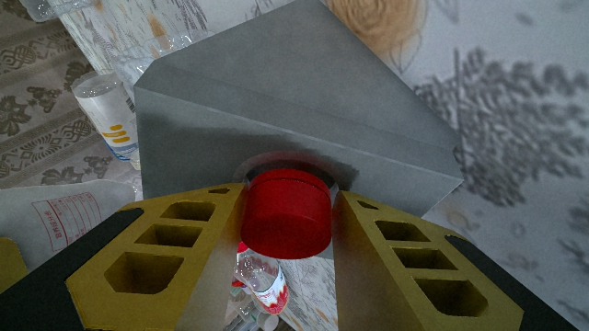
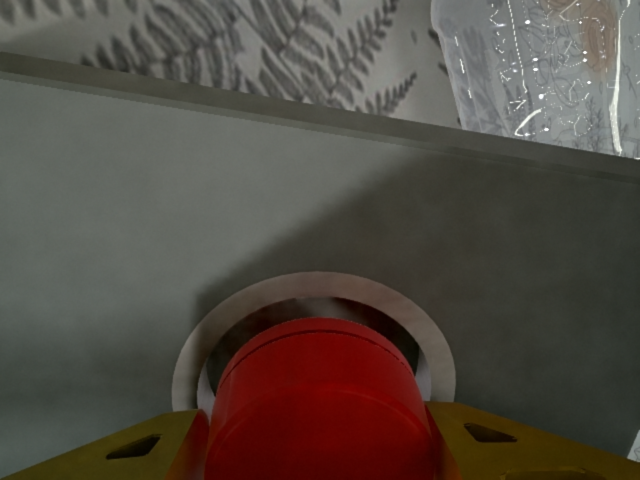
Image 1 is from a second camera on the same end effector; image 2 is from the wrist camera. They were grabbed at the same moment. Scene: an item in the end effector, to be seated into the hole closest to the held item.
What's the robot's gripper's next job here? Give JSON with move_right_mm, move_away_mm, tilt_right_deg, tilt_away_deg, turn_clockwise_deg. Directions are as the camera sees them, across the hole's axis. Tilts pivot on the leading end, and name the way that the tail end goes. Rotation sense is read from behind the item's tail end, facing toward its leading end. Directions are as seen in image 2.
{"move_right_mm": -0.2, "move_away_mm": 0.1, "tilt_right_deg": 0, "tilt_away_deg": 0, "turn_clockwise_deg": 0}

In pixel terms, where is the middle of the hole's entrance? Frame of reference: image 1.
(289, 194)

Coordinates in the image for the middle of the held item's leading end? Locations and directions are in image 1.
(288, 196)

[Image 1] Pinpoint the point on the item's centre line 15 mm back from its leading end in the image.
(284, 234)

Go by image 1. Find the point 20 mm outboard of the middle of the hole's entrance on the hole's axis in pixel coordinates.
(284, 245)

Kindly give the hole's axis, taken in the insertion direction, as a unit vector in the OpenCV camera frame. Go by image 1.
[0.05, -0.72, 0.69]

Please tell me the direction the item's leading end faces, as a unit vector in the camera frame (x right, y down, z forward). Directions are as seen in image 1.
[0.06, -0.73, 0.68]

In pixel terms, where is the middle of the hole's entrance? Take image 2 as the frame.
(316, 401)

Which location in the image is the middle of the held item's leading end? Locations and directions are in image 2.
(317, 405)

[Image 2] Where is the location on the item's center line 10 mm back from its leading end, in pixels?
(320, 451)

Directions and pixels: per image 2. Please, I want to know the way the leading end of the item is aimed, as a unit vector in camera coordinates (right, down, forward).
[-0.04, -0.36, 0.93]

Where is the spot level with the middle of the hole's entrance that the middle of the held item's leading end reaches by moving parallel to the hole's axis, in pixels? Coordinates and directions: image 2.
(317, 400)

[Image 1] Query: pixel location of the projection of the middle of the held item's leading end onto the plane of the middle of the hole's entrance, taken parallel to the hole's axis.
(288, 194)
